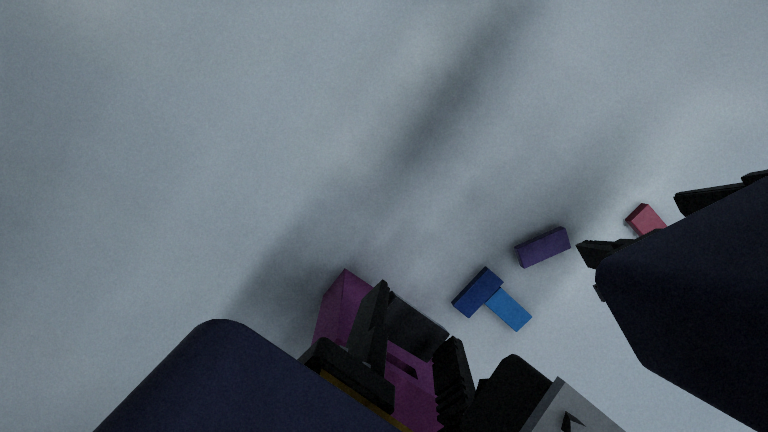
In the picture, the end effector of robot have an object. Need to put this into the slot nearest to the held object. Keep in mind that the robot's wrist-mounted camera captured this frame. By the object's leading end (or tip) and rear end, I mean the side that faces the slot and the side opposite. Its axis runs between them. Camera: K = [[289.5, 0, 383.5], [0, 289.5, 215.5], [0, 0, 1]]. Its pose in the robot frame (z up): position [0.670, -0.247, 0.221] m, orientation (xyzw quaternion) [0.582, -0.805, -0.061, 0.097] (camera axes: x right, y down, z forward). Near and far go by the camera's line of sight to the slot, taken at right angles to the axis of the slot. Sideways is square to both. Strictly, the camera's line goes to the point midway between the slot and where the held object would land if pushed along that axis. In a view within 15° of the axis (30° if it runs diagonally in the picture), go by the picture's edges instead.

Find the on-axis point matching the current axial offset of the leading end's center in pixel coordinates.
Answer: [404, 334]
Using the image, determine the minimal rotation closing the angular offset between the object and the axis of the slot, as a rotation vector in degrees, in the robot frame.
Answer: [-7, -5, 3]
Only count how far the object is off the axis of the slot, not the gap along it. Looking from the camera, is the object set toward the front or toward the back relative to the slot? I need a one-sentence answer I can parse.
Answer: It is set toward the front.
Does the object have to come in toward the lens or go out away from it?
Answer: out
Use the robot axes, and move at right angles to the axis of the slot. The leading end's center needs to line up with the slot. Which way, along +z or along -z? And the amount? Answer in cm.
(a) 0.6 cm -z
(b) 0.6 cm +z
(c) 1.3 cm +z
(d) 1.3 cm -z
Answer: d
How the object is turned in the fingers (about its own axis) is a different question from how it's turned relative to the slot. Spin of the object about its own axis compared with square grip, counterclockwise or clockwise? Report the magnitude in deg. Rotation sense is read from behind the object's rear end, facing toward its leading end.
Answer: 15° counterclockwise
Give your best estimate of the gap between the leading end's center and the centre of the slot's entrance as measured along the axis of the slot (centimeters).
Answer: 1.6
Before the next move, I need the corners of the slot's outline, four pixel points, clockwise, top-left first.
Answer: [354, 331], [415, 369], [418, 380], [354, 340]
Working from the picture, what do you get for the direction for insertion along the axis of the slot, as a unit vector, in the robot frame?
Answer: [-0.56, 0.83, 0.00]
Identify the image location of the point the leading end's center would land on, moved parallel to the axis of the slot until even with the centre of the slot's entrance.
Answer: [377, 366]
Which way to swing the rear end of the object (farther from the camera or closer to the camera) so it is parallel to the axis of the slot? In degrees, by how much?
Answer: 9° closer
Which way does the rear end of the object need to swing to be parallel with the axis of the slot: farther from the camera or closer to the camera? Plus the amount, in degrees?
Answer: 9° closer
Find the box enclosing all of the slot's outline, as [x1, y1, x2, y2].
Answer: [354, 331, 418, 380]
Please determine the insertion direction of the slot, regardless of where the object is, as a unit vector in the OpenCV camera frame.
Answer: [-0.61, 0.78, 0.12]
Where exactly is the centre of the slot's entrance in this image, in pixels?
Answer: [386, 355]
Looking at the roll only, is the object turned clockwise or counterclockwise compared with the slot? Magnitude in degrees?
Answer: 13° counterclockwise
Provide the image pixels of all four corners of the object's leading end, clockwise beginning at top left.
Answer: [364, 321], [421, 355], [427, 364], [369, 329]
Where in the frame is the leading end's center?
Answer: [397, 343]
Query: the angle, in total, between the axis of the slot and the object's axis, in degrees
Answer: 9
